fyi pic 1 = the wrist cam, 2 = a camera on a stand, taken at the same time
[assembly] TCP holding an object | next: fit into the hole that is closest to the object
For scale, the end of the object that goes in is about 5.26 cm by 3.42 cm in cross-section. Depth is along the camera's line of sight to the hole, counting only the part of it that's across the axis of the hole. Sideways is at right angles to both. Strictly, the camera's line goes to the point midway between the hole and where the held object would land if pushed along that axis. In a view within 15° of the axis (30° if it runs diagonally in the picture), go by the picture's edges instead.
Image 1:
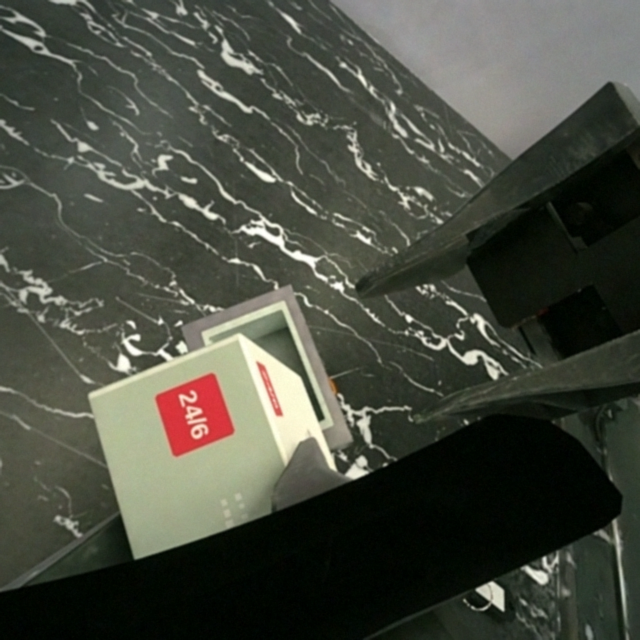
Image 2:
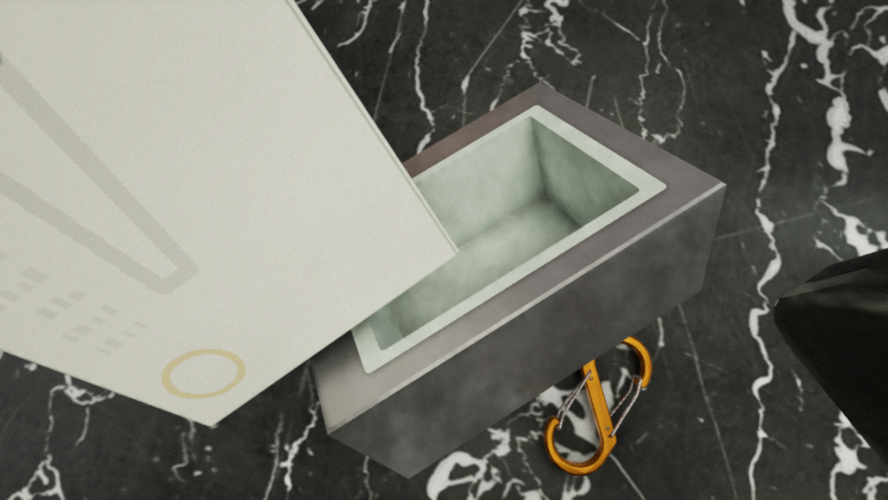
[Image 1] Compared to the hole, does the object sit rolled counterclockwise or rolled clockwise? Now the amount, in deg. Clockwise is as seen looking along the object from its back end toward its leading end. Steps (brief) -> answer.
Across its leading end, its midline runs from [263, 390] to [307, 509]
Matched to the hole, that would run from [263, 390] to [308, 509]
So it's rolled about 0°
Answer: 0 degrees

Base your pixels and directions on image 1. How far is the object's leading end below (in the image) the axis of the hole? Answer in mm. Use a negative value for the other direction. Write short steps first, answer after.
Leading end at [285, 448], hole at [265, 377]
Gap along the axis ≈ 3.8 mm
Pushed straight in, it lands at [286, 448]
Its miss has a component of 71.7 px down in the image
Scale that way ≈ 2.29 px/mm
Offset = 71.7 / 2.29 = 31.3 mm
Answer: 31.3

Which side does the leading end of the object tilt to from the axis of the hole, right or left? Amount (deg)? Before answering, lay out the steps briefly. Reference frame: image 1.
Leading end at [285, 448]
50 mm back along its center line: [263, 458]
If it were straight, that would be at [265, 442]
The difference has a component of 2.2 px left
At about 3.08 px/mm, that's 2.2 / 3.08 = 0.7 mm
Its back end leans asin(0.7 / 50) = 1° that way, so its leading end points right
Answer: Right, 1 degree

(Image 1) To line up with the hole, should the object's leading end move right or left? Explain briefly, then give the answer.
Leading end at [285, 448], hole at [265, 377]
Gap along the axis ≈ 3.8 mm
Pushed straight in, it lands at [286, 448]
Its miss has a component of 23.2 px right
Scale that way ≈ 2.25 px/mm
Offset = 23.2 / 2.25 = 10.3 mm
Answer: Left

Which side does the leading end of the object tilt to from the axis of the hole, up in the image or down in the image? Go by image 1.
Up
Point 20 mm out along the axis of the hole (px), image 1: [257, 368]
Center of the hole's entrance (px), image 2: [468, 213]
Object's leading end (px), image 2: [319, 280]
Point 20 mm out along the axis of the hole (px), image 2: [435, 136]
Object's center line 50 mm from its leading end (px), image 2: [50, 47]
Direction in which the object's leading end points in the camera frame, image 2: [0.42, 0.59, 0.69]
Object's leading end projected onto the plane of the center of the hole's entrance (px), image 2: [329, 290]

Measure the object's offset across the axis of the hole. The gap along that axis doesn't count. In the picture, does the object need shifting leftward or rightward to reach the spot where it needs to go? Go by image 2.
It needs shifting rightward.

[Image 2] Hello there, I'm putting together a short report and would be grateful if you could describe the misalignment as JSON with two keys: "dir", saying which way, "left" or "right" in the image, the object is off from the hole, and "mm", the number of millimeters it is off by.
{"dir": "left", "mm": 32.8}
